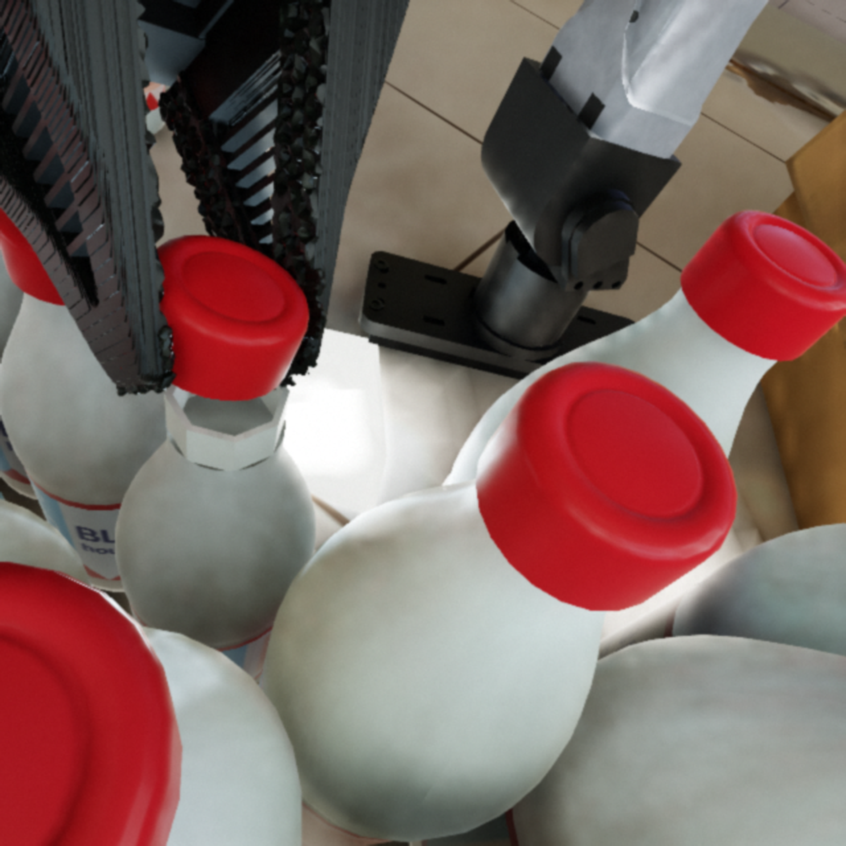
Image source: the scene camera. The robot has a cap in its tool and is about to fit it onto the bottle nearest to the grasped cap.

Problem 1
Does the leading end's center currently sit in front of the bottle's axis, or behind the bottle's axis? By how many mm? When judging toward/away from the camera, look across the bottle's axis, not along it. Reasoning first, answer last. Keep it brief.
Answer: Leading end at (213, 342), bottle at (229, 392)
Gap along the axis ≈ 10.8 mm
Pushed straight on, it lands at (212, 378)
Its miss has a component of 13.5 px away from the viewer
Scale that way ≈ 3.84 px/mm
Offset = 13.5 / 3.84 = 3.5 mm
=> 3.5 mm behind
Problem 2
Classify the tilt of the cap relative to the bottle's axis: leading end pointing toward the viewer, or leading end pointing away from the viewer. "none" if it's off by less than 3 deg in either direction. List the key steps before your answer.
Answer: If it were straight, the cap would be seen about 43° from end-on
It's seen about 49° from end-on
Its top leans 49 - 43 = 6° away from the viewer, so its leading end points toward the viewer
=> Toward
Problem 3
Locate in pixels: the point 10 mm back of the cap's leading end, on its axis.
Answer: (228, 302)
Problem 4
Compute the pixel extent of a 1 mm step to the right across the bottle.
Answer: 5.2
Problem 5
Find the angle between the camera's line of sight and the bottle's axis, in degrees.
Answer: 38
